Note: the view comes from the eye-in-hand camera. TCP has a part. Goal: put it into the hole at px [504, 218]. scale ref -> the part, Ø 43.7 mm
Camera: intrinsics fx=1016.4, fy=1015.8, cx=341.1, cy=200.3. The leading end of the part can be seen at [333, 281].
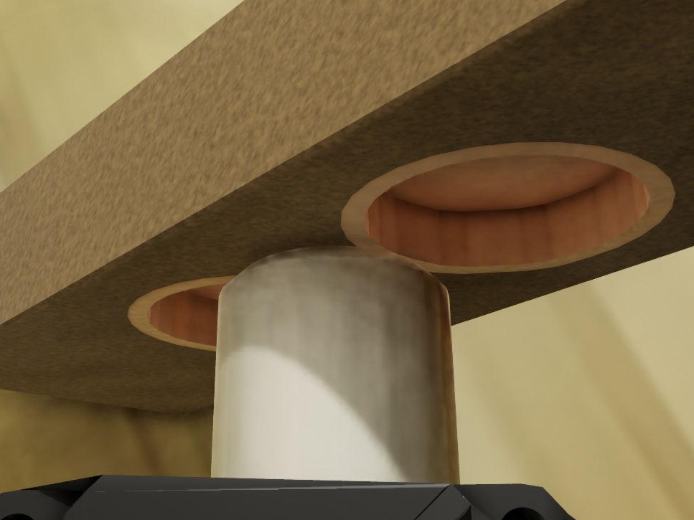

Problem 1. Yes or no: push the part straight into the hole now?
No. Move the part 31.4 mm to the right and 23.9 mm nearer to the camera. Then push it straight in.
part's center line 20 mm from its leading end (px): [334, 382]
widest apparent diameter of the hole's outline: 285 px
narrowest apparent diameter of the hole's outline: 109 px
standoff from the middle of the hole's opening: 1.4 mm
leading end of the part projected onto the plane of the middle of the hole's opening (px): [333, 274]
